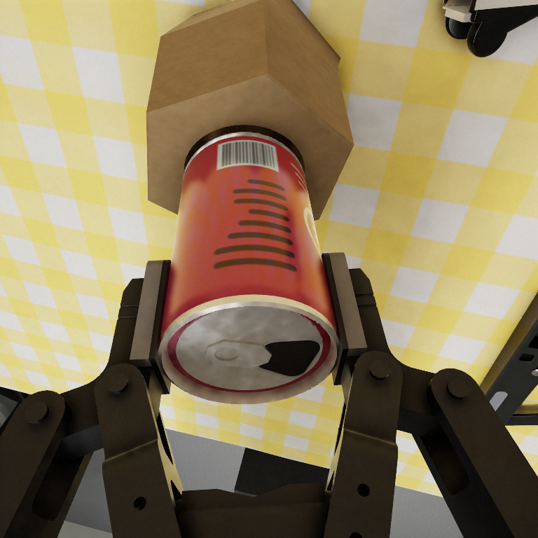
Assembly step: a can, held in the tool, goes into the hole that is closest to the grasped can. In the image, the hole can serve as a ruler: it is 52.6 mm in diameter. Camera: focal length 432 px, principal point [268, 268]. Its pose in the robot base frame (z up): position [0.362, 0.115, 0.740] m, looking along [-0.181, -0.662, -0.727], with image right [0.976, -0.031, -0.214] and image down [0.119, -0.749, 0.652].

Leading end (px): [244, 186]
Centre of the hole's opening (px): [245, 175]
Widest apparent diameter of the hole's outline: 121 px
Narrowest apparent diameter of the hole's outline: 90 px
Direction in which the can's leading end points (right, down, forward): [-0.06, -0.71, 0.70]
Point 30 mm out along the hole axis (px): [245, 228]
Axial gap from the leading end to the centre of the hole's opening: 10 mm
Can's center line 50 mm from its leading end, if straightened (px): [245, 288]
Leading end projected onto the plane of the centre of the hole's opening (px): [244, 169]

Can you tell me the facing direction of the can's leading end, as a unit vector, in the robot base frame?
[-0.27, 0.07, -0.96]

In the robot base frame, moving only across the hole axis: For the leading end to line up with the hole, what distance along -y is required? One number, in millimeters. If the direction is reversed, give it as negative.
3

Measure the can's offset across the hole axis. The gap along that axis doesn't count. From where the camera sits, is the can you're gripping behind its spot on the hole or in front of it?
In front

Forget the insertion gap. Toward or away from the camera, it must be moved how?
Away from the camera

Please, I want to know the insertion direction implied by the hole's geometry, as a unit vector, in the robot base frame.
[-0.24, 0.25, -0.94]

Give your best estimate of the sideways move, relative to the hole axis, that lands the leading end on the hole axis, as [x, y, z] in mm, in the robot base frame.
[-0.2, -3.4, -0.9]

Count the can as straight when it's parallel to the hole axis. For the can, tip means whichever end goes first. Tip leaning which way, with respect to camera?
Away from the camera.

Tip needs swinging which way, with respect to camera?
Toward the camera.

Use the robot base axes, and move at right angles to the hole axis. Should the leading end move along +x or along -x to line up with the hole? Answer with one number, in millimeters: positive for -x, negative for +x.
0

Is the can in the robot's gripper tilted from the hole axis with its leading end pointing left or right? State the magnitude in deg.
Left, 0.7°
